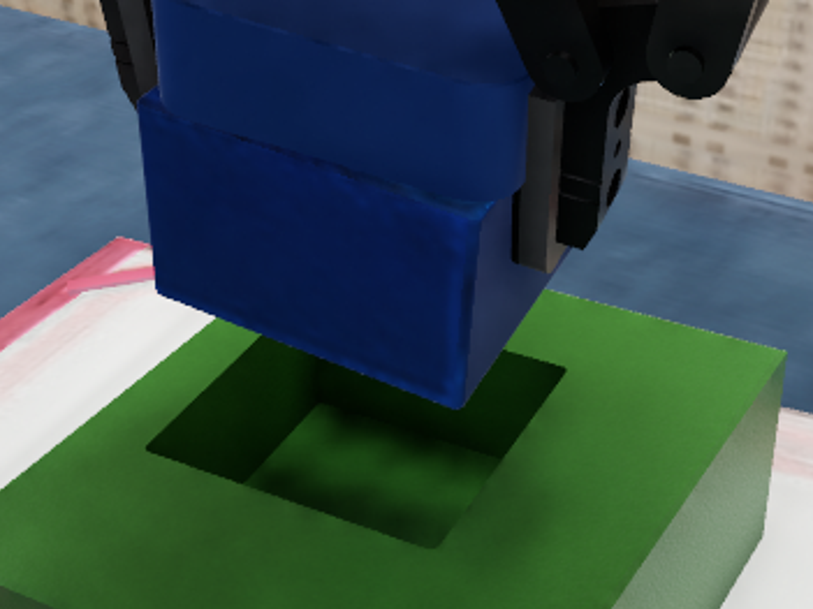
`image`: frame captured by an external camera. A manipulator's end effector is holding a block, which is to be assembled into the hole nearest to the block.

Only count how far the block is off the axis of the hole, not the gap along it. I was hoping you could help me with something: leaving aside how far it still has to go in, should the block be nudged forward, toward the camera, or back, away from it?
forward

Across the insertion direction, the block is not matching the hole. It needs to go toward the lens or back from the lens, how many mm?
Toward the lens, 2.2 mm.

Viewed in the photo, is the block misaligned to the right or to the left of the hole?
Right

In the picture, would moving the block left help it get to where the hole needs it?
Yes

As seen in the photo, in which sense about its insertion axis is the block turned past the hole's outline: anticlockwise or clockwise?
anticlockwise

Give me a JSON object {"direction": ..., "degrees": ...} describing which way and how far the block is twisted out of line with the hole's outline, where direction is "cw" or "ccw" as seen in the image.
{"direction": "ccw", "degrees": 3}

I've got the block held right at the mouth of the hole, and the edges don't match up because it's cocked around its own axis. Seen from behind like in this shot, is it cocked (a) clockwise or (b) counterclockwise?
b

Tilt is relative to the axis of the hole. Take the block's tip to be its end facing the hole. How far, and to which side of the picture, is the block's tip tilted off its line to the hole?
6° to the left

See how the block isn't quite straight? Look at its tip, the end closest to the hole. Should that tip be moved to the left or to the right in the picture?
Right

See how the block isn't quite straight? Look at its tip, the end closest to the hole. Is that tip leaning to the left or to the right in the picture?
Left

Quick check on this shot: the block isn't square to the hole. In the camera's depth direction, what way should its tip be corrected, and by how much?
Toward the camera, 5°

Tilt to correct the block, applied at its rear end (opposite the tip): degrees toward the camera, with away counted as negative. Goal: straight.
-5°

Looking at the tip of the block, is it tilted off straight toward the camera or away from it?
Away
